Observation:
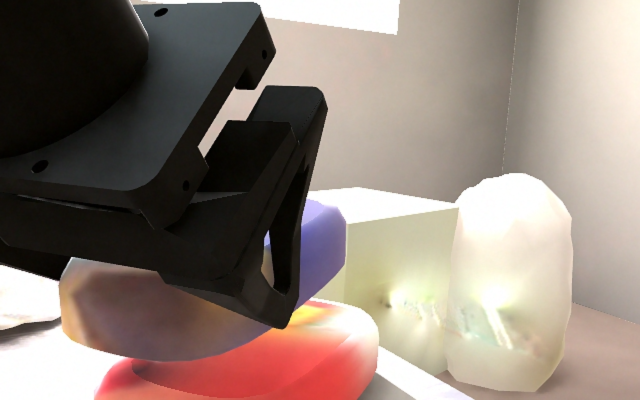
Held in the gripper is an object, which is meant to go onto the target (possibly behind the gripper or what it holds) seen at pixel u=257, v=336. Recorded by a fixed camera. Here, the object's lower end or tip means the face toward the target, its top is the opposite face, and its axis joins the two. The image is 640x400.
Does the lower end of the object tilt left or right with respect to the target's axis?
right
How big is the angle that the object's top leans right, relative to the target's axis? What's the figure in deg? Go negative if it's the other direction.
-3.5
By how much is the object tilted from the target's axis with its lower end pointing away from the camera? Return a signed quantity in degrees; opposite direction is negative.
4.4
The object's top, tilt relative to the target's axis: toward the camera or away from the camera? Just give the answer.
toward
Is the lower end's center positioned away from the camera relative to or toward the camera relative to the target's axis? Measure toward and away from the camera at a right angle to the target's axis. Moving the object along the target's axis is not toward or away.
toward
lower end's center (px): (223, 293)
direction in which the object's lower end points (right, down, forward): [-0.01, 0.97, 0.23]
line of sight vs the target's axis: 69.4°
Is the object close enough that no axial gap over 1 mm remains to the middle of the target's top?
no
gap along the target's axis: 27 mm
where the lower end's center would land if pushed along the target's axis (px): (221, 359)
